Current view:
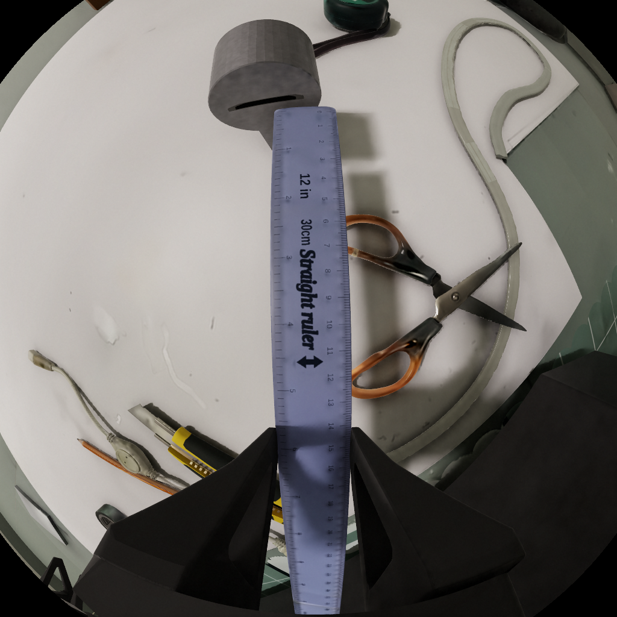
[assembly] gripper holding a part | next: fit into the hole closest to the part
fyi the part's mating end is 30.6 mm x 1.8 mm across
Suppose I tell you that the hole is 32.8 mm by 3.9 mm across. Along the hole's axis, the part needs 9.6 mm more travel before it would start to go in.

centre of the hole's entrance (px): (264, 101)
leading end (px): (304, 107)
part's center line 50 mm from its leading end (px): (307, 188)
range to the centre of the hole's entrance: 15.3 cm
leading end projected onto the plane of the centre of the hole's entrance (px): (303, 94)
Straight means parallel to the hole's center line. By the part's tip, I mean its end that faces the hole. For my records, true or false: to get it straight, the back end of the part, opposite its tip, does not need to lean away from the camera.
False
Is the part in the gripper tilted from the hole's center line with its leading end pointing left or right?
right
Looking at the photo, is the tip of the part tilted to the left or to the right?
To the right.
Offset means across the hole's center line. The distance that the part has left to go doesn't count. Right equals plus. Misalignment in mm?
20 mm
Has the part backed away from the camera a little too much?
No
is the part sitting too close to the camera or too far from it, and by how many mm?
too close to the camera, 3 mm
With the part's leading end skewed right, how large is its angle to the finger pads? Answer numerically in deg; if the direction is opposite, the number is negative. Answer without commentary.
-1
